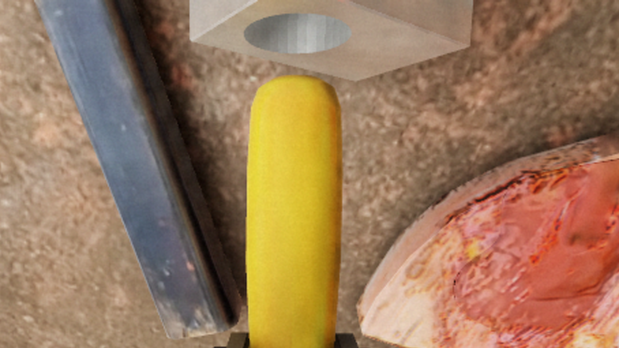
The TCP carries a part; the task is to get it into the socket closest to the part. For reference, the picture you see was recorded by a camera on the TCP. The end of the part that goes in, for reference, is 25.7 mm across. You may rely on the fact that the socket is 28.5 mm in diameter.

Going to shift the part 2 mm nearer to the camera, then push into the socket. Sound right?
Not yet. Swing the part's back end 3° nearer to the camera, pivoting on its leading end. Then make that move, and push it straight in.

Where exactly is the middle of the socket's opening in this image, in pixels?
[297, 35]

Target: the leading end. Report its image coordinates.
[296, 79]

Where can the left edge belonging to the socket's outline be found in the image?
[243, 36]

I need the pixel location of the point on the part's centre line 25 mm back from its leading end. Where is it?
[294, 173]

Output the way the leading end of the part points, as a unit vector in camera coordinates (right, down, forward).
[0.00, -0.98, -0.21]

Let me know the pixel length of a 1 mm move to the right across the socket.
3.8

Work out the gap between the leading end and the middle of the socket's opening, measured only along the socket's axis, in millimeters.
10 mm

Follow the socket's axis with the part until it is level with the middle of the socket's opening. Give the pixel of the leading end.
[297, 38]
